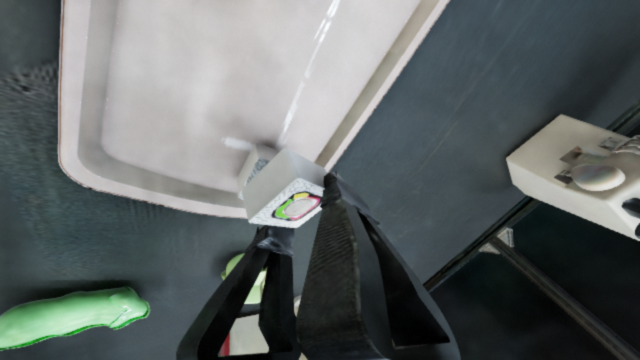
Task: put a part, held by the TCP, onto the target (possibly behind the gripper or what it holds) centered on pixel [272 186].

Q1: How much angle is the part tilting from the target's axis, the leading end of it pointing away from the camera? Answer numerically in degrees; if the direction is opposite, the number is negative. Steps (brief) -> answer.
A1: If it were straight, the part would be seen about 39° from end-on
It's seen about 54° from end-on
Its back end leans 54 - 39 = 15° away from the camera, so its leading end points towards the camera
Final answer: -15
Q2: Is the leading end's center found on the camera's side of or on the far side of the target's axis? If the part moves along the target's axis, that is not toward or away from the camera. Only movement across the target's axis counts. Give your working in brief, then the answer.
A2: Leading end at (285, 178), target at (272, 186)
Gap along the axis ≈ 19.9 mm
Pushed straight on, it lands at (279, 160)
Its miss has a component of 22.8 px towards the camera
Scale that way ≈ 1.16 px/mm
Offset = 22.8 / 1.16 = 19.7 mm
Final answer: camera's side
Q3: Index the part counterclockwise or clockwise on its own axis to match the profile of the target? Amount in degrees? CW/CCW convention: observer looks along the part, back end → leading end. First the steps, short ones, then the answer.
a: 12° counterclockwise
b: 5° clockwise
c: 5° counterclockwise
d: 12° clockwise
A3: Across its leading end, its midline runs from (265, 196) to (307, 158)
Matched to the target, that would run from (270, 197) to (302, 156)
So it's rolled about 12° clockwise
Final answer: a
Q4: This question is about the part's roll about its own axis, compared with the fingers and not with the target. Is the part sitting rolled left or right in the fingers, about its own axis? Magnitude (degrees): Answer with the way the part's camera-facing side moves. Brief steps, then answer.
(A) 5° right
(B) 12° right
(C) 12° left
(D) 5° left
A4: Across its leading end, its midline runs from (265, 196) to (307, 158)
Square in the fingers, that would run from (267, 197) to (306, 157)
So it's rolled about 5° right
Final answer: A
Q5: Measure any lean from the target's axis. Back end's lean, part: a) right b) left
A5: a
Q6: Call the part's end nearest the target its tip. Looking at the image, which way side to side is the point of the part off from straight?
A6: Left
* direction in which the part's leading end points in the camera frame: [-0.39, -0.75, 0.53]
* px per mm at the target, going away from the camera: 1.1
